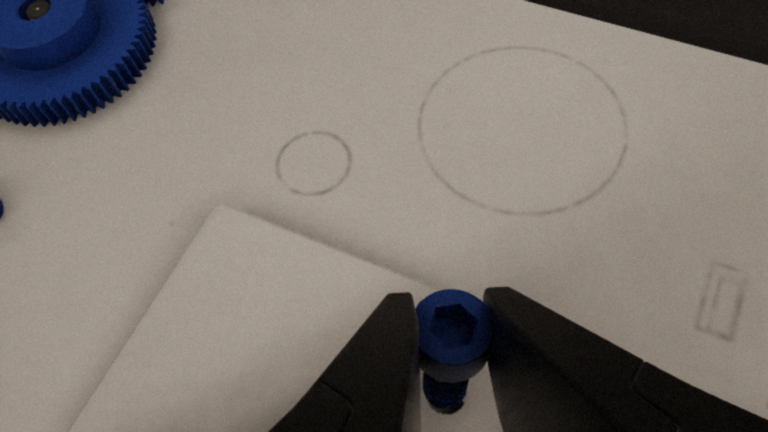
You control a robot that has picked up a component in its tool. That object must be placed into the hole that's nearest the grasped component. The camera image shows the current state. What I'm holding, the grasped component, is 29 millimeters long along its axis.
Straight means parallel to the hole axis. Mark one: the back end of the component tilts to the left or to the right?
right
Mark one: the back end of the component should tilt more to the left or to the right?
left
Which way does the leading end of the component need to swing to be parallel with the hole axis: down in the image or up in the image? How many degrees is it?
up, 5°
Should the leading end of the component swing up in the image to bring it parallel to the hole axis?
yes
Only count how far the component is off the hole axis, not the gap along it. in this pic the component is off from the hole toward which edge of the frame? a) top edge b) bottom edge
b
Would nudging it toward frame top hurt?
No
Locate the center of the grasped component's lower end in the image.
(444, 387)
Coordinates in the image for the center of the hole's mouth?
(446, 393)
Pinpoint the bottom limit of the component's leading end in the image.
(445, 409)
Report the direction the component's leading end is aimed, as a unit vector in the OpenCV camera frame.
[0.03, 0.56, 0.83]
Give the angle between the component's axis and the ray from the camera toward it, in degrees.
20°
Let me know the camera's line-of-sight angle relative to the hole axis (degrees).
14°
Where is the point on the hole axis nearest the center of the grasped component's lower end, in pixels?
(446, 365)
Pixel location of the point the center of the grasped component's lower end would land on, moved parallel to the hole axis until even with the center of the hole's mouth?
(443, 413)
